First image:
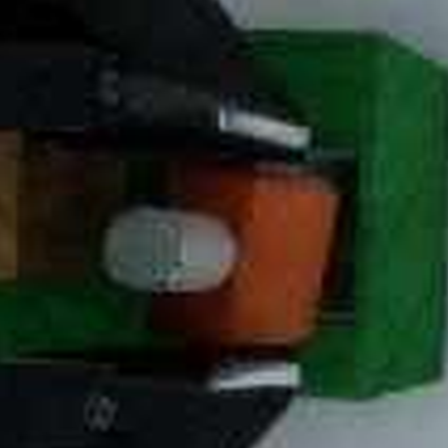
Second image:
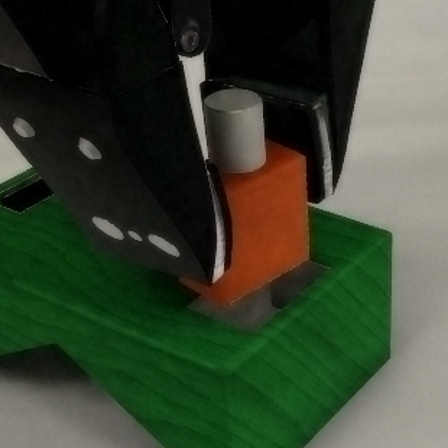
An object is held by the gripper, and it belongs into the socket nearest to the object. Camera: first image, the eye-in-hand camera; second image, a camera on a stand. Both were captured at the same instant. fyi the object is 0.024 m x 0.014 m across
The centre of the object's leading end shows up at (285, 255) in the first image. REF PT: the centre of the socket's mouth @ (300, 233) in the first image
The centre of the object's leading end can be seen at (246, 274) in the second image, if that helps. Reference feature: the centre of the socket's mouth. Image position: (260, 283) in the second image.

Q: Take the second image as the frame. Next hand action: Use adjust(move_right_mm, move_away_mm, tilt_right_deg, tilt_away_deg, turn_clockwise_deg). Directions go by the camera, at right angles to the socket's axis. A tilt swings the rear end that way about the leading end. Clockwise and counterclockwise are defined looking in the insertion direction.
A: adjust(2.4, 2.5, 0, 0, -10)
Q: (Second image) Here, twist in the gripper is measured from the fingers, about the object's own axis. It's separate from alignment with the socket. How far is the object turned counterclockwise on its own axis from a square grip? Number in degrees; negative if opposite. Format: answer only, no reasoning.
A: -10
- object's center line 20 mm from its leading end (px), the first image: (214, 252)
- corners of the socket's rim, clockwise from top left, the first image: (250, 145), (356, 147), (350, 321), (245, 318)
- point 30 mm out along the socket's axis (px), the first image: (194, 224)
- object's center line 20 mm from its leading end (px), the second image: (239, 182)
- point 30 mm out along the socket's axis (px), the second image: (250, 145)
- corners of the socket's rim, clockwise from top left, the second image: (183, 304), (266, 241), (333, 264), (252, 331)
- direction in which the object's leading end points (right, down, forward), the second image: [0.00, 0.84, 0.55]
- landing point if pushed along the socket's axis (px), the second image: (248, 292)
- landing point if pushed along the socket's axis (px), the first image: (298, 256)
